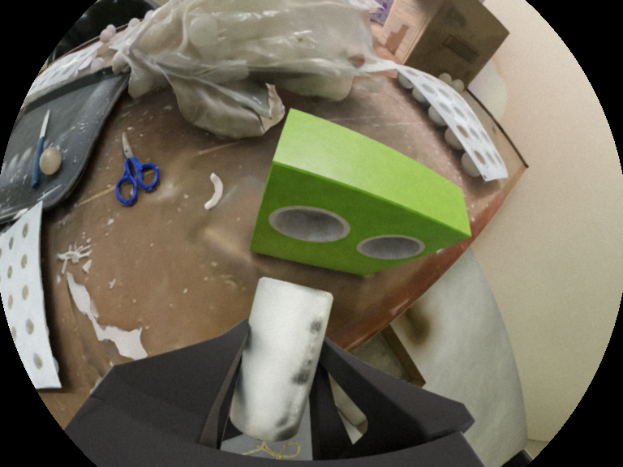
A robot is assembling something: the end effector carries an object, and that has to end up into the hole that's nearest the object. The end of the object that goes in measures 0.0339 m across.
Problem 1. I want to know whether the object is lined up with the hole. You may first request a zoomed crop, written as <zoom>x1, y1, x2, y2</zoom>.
<zoom>70, 87, 450, 467</zoom>
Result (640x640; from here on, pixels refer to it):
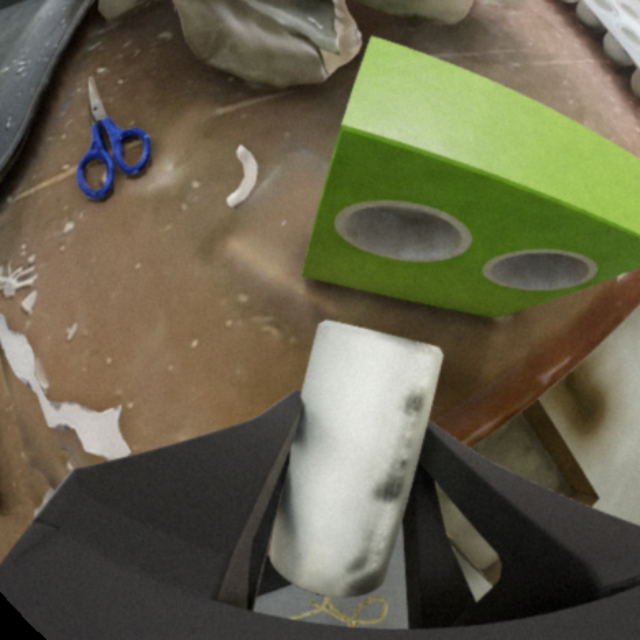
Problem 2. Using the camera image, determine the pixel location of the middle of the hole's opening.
(402, 235)
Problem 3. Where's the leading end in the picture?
(382, 335)
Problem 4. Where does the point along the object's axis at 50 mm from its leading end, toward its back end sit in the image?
(341, 504)
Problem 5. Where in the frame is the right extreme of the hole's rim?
(460, 244)
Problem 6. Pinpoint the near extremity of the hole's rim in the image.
(407, 207)
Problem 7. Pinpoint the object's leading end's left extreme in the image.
(321, 319)
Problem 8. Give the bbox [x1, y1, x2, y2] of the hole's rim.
[344, 206, 461, 258]
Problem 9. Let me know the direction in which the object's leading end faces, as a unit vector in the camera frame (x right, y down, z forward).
[0.22, -0.93, 0.28]
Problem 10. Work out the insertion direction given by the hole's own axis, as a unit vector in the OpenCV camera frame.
[0.13, -0.91, 0.39]
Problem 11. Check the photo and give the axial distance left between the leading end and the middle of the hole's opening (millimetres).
29.8 mm
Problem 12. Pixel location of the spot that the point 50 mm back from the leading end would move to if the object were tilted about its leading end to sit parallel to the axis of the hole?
(356, 515)
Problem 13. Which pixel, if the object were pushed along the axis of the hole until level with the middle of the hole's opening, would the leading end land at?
(397, 233)
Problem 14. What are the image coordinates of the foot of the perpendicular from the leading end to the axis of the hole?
(387, 336)
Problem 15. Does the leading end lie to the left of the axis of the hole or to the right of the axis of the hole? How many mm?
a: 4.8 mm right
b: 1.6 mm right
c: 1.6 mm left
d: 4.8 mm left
c
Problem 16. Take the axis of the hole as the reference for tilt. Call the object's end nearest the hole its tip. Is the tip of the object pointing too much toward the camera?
Yes
